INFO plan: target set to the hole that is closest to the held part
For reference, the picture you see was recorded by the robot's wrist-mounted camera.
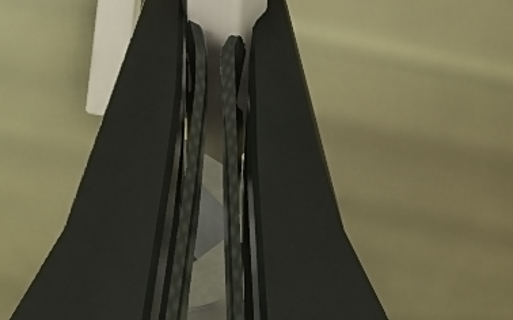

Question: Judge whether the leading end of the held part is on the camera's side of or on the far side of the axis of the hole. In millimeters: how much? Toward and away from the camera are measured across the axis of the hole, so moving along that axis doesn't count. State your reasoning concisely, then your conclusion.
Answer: Leading end at (222, 140), hole at (181, 219)
Gap along the axis ≈ 28.8 mm
Pushed straight in, it lands at (216, 261)
Its miss has a component of 41.7 px towards the camera
Scale that way ≈ 6.76 px/mm
Offset = 41.7 / 6.76 = 6.2 mm
=> 6.2 mm to the camera's side
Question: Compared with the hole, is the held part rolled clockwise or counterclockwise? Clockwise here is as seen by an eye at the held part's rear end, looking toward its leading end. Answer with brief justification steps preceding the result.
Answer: Across its leading end, its midline runs from (200, 126) to (244, 153)
Matched to the hole, that would run from (205, 122) to (239, 158)
So it's rolled about 16° counterclockwise
=> counterclockwise
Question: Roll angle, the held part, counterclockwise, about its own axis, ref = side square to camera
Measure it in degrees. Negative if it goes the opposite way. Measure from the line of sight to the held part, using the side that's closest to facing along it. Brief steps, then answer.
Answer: Across its leading end, its midline runs from (200, 126) to (244, 153)
Square to the camera, that would run from (195, 139) to (249, 140)
So it's rolled about 32° clockwise
=> -32
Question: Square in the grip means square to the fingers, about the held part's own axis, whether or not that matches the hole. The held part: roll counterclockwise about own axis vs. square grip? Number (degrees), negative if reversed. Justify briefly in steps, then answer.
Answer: Across its leading end, its midline runs from (200, 126) to (244, 153)
Square in the fingers, that would run from (195, 138) to (248, 141)
So it's rolled about 32° clockwise
=> -32
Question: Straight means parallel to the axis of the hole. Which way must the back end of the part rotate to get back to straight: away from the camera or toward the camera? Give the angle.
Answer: Away from the camera, 3°
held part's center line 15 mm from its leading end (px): (224, 69)
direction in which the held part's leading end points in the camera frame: [-0.04, 0.66, 0.75]
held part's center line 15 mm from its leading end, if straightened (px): (226, 62)
